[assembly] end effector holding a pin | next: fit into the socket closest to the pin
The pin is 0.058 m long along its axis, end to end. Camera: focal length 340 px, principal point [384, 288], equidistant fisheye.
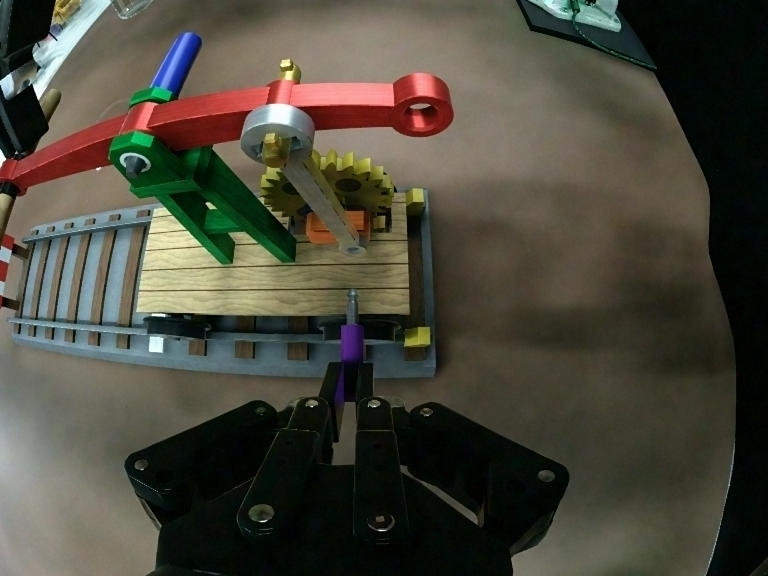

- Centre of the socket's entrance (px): [353, 250]
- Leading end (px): [352, 289]
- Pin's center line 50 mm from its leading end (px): [352, 386]
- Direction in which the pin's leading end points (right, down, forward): [-0.02, -0.95, 0.31]
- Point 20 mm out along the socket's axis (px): [352, 286]
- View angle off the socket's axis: 71°
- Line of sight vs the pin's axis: 72°
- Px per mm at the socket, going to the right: 1.9
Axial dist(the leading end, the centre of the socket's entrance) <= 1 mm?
No
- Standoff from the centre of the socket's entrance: 21 mm
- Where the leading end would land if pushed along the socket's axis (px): [353, 251]
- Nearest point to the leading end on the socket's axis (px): [352, 288]
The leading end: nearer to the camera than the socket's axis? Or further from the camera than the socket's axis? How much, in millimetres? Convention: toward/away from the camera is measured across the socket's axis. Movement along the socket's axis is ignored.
Further, 3 mm
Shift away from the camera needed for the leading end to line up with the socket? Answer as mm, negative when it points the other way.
-3
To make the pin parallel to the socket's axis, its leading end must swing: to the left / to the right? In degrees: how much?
0°
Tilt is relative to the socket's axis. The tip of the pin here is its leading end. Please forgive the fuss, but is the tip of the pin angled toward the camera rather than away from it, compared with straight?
No
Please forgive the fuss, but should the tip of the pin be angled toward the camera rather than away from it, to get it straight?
Yes
